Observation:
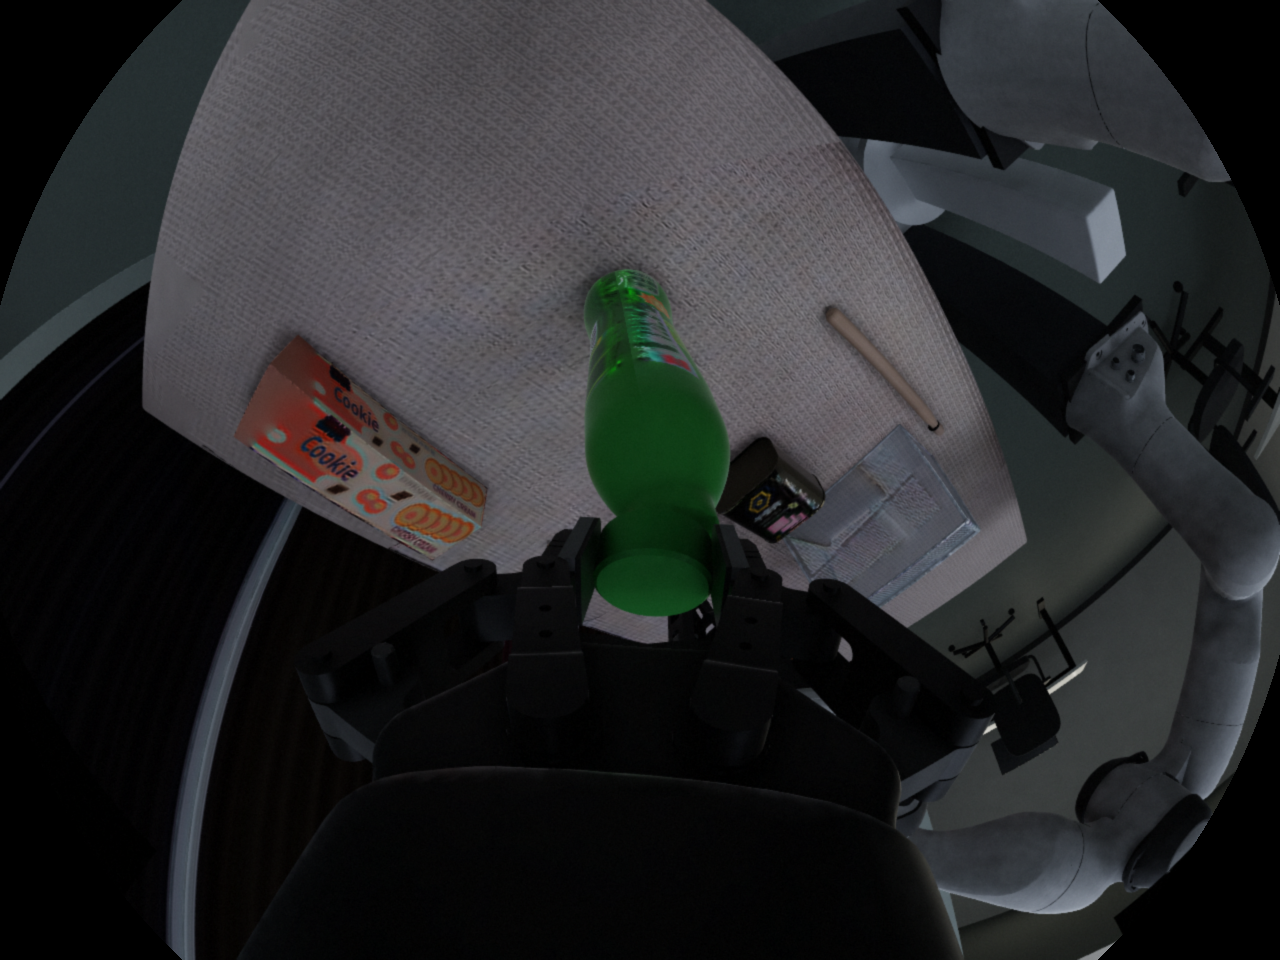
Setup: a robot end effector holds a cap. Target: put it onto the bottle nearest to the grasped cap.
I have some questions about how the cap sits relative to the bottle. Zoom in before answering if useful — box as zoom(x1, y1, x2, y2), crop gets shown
zoom(520, 440, 740, 660)
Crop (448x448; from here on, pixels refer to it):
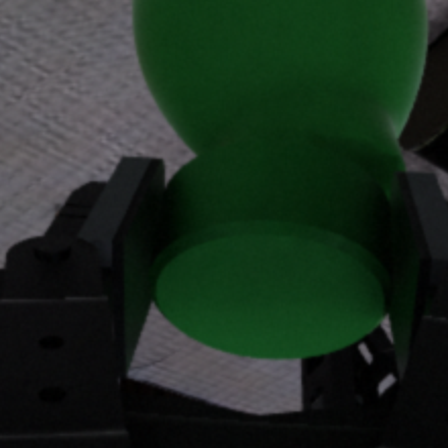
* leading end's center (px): [275, 218]
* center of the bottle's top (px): [319, 204]
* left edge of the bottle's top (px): [228, 221]
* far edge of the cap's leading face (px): [289, 283]
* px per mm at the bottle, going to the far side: 3.5
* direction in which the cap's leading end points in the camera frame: [0.08, -0.69, 0.72]

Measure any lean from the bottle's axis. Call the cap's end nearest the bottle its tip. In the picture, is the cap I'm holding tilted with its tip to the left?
No

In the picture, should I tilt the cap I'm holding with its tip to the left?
Yes

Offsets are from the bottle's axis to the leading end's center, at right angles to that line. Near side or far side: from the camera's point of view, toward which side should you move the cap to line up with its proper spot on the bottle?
Far side

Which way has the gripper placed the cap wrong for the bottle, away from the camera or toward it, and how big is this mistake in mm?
Toward the camera, 5 mm.
